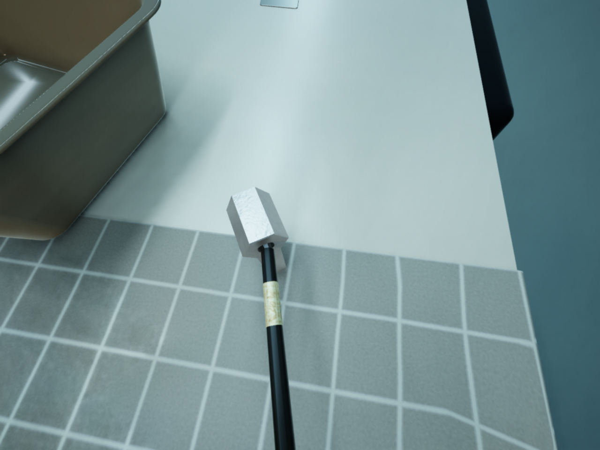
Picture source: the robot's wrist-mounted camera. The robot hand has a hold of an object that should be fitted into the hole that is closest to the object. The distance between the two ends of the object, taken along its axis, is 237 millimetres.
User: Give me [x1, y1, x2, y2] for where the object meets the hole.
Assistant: [220, 220, 320, 320]
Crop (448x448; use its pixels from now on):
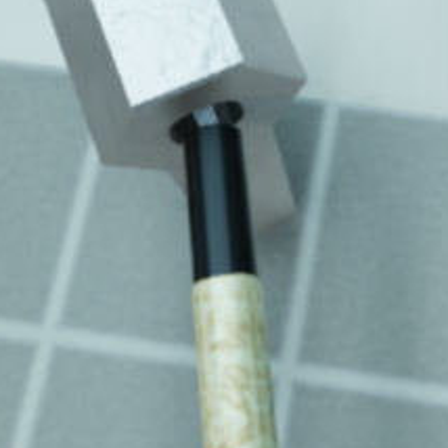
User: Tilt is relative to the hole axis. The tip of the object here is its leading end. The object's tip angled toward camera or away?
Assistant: away
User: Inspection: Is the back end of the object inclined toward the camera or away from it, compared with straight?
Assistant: The back end is inclined 7° toward the camera.
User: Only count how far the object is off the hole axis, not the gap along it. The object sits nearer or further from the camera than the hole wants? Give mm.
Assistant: Nearer, 2.8 mm.
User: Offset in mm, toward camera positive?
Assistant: 2.8 mm
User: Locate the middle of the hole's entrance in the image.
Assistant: [206, 122]
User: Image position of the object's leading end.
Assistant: [213, 134]
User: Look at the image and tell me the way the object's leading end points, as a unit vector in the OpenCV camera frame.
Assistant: [-0.15, -0.84, 0.52]
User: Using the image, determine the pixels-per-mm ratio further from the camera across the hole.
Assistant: 3.0
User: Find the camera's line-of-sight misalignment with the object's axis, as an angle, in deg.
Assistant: 63 deg
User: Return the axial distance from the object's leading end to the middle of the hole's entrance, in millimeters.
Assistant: 2.9 mm
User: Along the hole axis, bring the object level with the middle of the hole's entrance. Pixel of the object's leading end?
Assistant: [205, 114]
